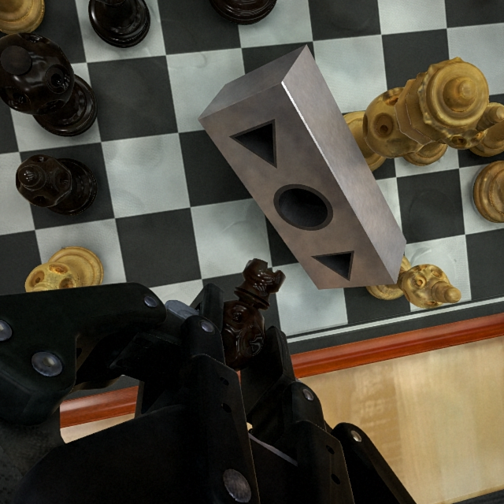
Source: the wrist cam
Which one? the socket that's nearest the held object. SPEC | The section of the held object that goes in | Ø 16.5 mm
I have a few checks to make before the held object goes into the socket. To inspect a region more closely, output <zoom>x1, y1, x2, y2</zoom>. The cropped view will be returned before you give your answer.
<zoom>110, 140, 390, 420</zoom>
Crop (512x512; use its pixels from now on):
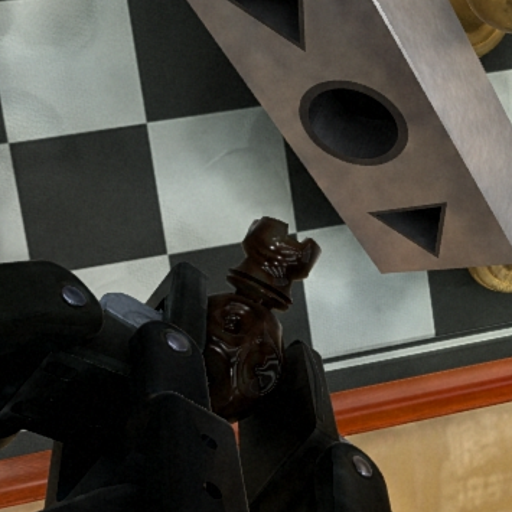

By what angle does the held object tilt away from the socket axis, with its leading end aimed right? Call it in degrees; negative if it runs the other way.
2

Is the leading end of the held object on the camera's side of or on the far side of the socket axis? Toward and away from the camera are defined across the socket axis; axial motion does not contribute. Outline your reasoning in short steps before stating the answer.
Leading end at (288, 233), socket at (352, 124)
Gap along the axis ≈ 32.2 mm
Pushed straight in, it lands at (335, 133)
Its miss has a component of 15.2 px away from the camera
Scale that way ≈ 2.87 px/mm
Offset = 15.2 / 2.87 = 5.3 mm
Final answer: far side

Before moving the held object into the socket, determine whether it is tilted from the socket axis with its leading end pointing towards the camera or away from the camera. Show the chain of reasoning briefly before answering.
If it were straight, the held object would be seen about 55° from end-on
It's seen about 75° from end-on
Its rear end leans 75 - 55 = 20° away from the camera, so its leading end points towards the camera
Final answer: towards

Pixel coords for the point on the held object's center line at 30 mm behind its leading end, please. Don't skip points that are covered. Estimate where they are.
(225, 357)

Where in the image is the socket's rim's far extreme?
(338, 152)

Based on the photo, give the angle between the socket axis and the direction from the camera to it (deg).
47°

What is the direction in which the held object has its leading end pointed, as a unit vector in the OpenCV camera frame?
[0.45, -0.85, 0.28]

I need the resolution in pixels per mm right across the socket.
4.3
